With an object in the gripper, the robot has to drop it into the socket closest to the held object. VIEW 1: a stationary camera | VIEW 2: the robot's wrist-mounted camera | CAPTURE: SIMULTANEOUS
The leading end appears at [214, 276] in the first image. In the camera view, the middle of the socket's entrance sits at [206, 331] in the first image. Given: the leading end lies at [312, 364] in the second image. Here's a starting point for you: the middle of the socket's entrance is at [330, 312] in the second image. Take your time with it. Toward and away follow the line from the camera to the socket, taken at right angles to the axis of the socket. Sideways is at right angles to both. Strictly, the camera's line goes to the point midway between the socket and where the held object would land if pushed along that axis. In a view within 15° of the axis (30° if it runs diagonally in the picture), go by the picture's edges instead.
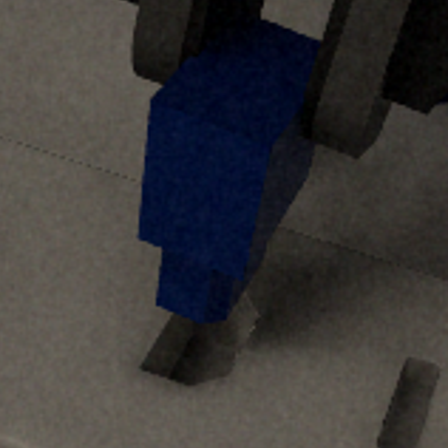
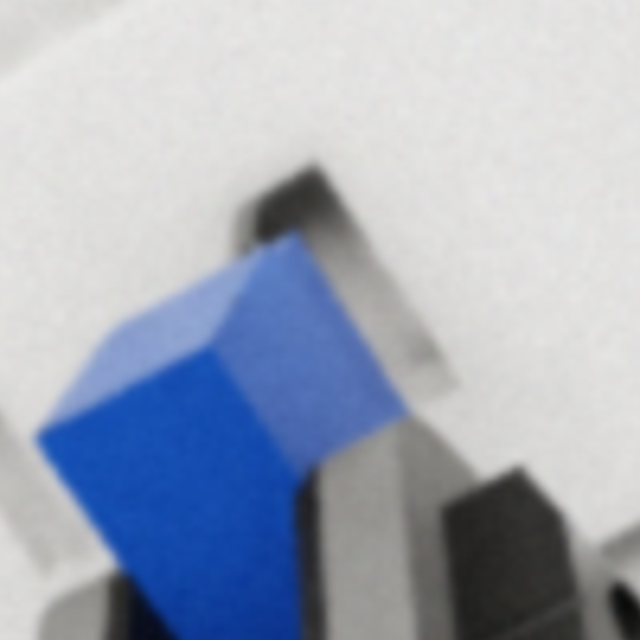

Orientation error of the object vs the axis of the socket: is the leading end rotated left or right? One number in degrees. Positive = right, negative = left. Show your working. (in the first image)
Leading end at [214, 276]
20 mm back along its center line: [241, 128]
If it were straight, that would be at [228, 127]
The difference has a component of 13.5 px right
At about 9.84 px/mm, that's 13.5 / 9.84 = 1.4 mm
Its tail end leans asin(1.4 / 20) = 4° that way, so its leading end points left
Answer: -4
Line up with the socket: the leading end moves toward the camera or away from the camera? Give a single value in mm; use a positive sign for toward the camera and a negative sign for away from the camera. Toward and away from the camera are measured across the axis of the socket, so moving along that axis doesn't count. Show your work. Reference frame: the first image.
The first image: leading end at [214, 276], socket at [206, 331]
The second image: leading end at [312, 364], socket at [330, 312]
Let g be the gap along the axis, d the offset away from the first image's camera, and s the offset to the right in the first image
s ≈ 0.5 mm
In the first image it looks 6.5 mm out along the axis: 0.71 g + 0.71 d = 6.5
In the second image it looks 0.3 mm across the axis (right is positive): 0.96 d - 0.27 s = 0.3
Solving: g = 8.7 mm, d = 0.5 mm
Answer: 0.5
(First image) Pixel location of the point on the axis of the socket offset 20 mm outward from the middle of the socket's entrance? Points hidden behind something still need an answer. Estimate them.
[217, 200]
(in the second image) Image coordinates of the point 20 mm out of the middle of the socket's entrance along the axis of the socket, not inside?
[283, 415]
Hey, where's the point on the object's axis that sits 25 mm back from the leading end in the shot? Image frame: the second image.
[228, 538]
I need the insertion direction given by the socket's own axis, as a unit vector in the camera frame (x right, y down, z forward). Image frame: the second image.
[0.12, -0.21, 0.97]
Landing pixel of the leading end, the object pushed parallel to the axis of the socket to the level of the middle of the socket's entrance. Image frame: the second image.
[331, 321]
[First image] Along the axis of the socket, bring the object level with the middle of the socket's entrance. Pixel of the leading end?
[210, 328]
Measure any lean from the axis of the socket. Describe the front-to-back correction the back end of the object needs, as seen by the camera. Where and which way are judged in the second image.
Leaning toward the camera
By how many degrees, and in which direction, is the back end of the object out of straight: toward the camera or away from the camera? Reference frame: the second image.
4°, away from the camera
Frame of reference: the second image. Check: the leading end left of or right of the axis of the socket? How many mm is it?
right, 0.3 mm
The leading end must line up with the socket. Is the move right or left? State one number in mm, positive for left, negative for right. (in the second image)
0.3
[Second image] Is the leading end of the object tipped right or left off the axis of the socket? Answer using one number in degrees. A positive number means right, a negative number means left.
0
